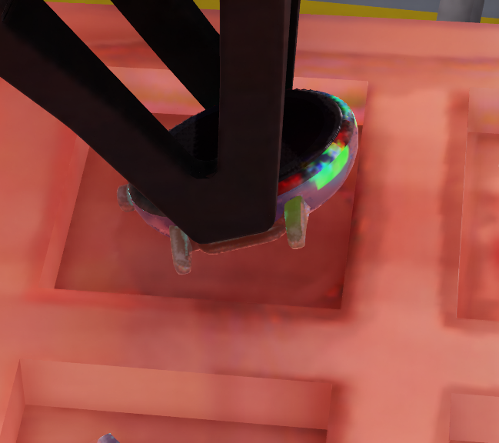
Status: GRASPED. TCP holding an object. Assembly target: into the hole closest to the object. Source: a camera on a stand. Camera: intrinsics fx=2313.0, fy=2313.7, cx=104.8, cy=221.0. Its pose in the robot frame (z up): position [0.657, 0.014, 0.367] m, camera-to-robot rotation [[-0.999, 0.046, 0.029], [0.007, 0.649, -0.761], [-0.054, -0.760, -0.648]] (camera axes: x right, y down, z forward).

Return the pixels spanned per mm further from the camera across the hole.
3.3

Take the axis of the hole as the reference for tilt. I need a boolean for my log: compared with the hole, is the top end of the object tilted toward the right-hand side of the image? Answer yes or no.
no

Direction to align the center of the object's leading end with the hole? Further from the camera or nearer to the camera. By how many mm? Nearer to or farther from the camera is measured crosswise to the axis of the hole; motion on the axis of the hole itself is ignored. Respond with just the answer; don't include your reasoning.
18.7 mm further

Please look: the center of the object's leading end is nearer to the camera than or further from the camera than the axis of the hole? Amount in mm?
18.7 mm nearer

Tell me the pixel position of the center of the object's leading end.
(255, 195)

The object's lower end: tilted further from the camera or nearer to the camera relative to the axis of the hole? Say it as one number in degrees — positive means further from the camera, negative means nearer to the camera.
-12

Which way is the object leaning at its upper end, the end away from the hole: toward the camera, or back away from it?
Back away from it

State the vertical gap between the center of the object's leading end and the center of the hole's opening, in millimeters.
11.6

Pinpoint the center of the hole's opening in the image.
(209, 180)

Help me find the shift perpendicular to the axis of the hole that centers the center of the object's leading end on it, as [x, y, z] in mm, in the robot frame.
[7.9, -18.9, 0.0]

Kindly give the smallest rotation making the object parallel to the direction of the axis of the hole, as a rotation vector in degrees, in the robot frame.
[-12, -16, 0]

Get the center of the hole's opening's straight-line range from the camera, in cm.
44.4 cm

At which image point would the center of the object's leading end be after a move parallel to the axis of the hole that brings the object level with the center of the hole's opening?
(256, 243)

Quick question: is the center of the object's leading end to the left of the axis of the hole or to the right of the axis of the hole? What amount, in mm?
8.5 mm right

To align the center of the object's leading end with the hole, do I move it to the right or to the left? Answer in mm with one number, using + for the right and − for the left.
-8.5

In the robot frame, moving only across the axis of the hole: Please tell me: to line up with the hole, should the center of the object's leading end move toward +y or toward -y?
-y

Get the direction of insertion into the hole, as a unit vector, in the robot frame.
[0.00, 0.00, -1.00]
